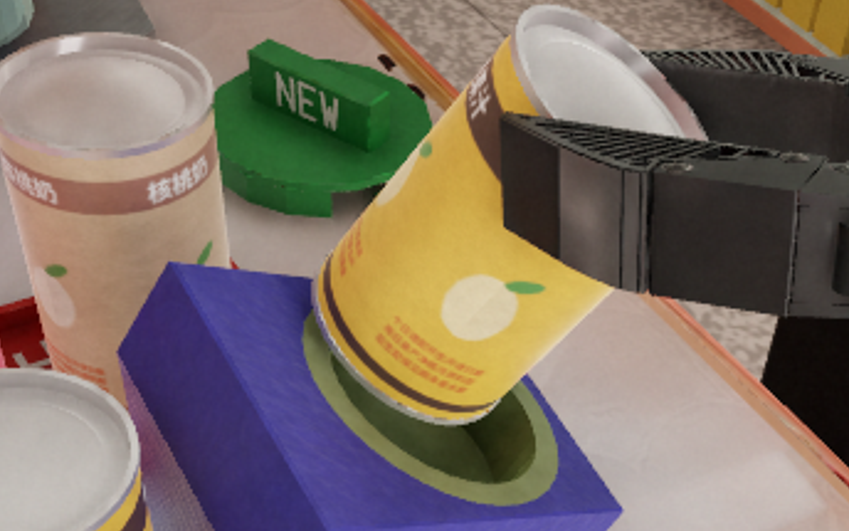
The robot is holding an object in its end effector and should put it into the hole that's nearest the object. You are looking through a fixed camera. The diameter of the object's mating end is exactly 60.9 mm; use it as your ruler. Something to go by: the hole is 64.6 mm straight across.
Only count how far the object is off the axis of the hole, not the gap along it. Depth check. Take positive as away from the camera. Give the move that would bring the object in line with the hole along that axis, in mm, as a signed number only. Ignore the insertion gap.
-9.5
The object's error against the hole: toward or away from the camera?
Away
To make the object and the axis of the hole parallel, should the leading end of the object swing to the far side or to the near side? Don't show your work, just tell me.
Near side
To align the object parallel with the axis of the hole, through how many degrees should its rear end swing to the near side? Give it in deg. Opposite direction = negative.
-9
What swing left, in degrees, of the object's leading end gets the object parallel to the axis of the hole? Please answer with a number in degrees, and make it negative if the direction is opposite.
-6
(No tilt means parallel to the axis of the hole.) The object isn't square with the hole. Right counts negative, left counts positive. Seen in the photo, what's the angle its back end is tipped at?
-6°
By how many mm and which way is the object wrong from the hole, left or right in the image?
15.6 mm left
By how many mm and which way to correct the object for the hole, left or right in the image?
15.6 mm right
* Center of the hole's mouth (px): [436, 395]
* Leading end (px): [411, 332]
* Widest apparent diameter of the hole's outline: 239 px
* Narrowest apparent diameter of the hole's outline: 121 px
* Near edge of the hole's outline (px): [400, 449]
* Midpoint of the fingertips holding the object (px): [541, 131]
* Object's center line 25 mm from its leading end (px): [461, 277]
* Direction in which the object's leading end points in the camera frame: [-0.64, 0.52, 0.56]
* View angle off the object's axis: 52 deg
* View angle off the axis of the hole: 59 deg
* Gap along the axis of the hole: 5.9 mm
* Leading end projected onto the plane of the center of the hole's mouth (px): [400, 347]
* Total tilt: 10 deg
